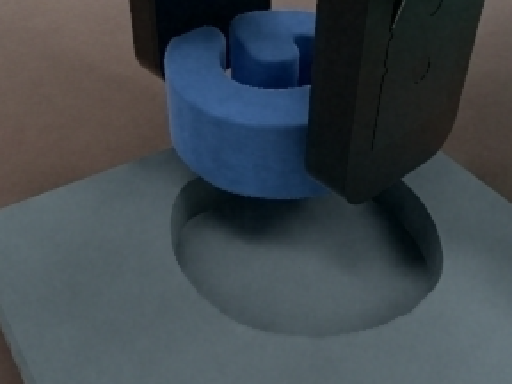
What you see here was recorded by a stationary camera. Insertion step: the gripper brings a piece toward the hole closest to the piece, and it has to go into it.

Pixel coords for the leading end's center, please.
(275, 132)
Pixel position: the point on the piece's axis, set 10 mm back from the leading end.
(277, 73)
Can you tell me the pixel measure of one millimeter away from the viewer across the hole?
5.4
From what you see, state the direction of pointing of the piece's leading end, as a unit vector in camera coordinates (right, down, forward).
[-0.01, 0.76, 0.65]
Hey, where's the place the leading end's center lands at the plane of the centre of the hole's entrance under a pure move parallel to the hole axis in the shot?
(275, 145)
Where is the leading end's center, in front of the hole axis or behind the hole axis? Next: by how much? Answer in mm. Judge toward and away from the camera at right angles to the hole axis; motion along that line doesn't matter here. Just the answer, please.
17.9 mm behind
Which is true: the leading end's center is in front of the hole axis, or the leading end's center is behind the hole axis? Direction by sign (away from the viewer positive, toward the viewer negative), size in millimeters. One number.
17.9
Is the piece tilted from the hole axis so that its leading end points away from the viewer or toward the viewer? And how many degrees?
1° toward
